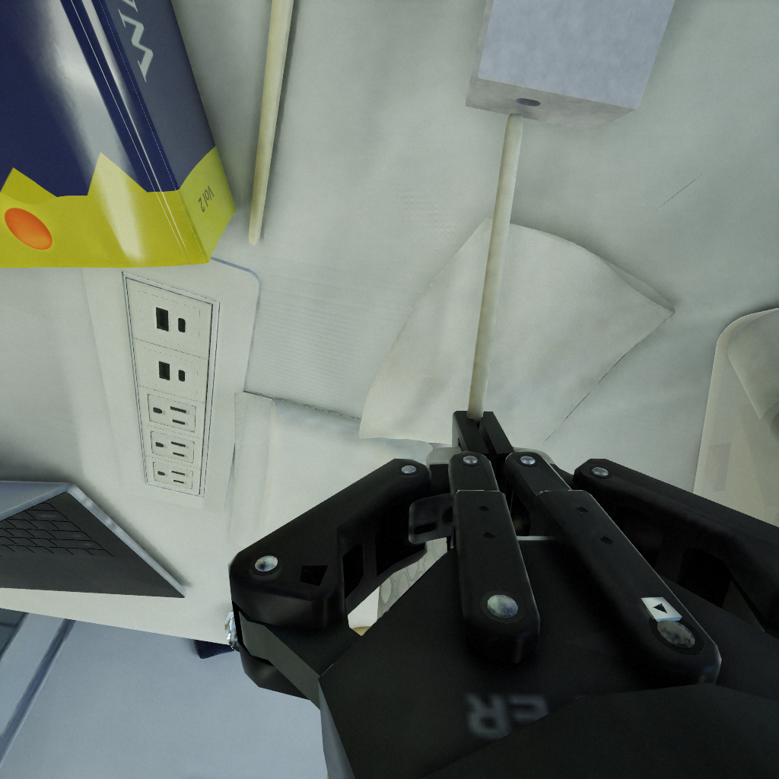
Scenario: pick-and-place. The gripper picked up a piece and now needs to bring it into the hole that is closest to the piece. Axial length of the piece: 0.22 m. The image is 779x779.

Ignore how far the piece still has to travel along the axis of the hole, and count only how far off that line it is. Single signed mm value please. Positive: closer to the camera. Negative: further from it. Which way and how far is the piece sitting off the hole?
-4.5

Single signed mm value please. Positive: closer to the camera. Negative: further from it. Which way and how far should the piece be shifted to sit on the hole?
4.5

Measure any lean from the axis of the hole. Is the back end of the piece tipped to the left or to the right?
right

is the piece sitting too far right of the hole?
no

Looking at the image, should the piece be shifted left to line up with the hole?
No

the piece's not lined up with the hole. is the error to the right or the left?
to the left

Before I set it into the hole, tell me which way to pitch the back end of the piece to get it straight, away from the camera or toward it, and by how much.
Toward the camera by 14°

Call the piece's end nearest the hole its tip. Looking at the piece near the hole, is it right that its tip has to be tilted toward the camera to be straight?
No

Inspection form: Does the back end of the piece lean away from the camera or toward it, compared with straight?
The back end leans 14° away from the camera.
